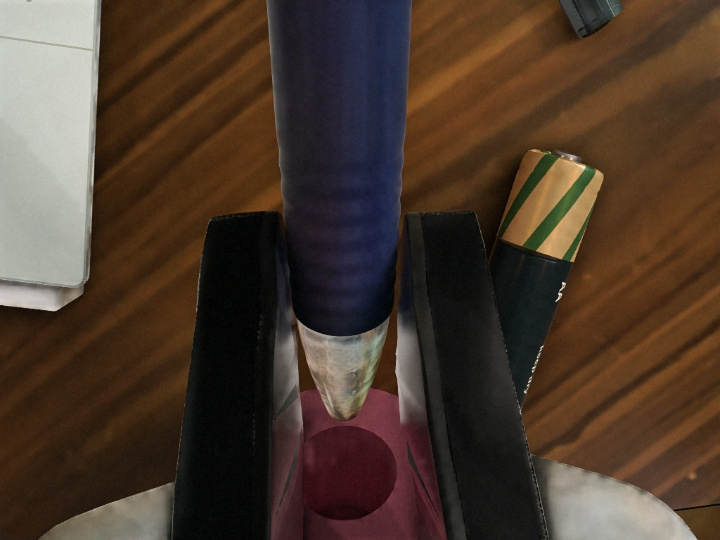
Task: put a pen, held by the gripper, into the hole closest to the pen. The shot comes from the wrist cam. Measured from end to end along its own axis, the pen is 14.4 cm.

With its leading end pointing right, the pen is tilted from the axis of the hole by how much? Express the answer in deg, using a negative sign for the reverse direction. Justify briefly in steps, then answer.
Leading end at (344, 409)
30 mm back along its center line: (341, 213)
If it were straight, that would be at (349, 200)
The difference has a component of 6.9 px left
At about 10.51 px/mm, that's 6.9 / 10.51 = 0.7 mm
Its tail end leans asin(0.7 / 30) = 1° that way, so its leading end points right
Final answer: 1
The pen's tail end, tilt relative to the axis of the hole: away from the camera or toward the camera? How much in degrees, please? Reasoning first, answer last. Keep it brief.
Leading end at (344, 409)
30 mm back along its center line: (341, 213)
If it were straight, that would be at (349, 200)
The difference has a component of 11.9 px toward the camera
At about 5.53 px/mm, that's 11.9 / 5.53 = 2.2 mm
Its tail end leans asin(2.2 / 30) = 4° that way, so its leading end points away from the camera
Final answer: Toward, 4 deg
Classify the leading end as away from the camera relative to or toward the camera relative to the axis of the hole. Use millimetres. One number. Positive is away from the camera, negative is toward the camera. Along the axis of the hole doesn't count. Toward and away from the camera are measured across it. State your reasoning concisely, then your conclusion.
Leading end at (344, 409), hole at (344, 469)
Gap along the axis ≈ 2.6 mm
Pushed straight in, it lands at (344, 423)
Its miss has a component of 46.3 px away from the camera
Scale that way ≈ 6.68 px/mm
Offset = 46.3 / 6.68 = 6.9 mm
Final answer: 6.9
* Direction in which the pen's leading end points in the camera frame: [-0.01, 0.75, 0.66]
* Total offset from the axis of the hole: 6.9 mm
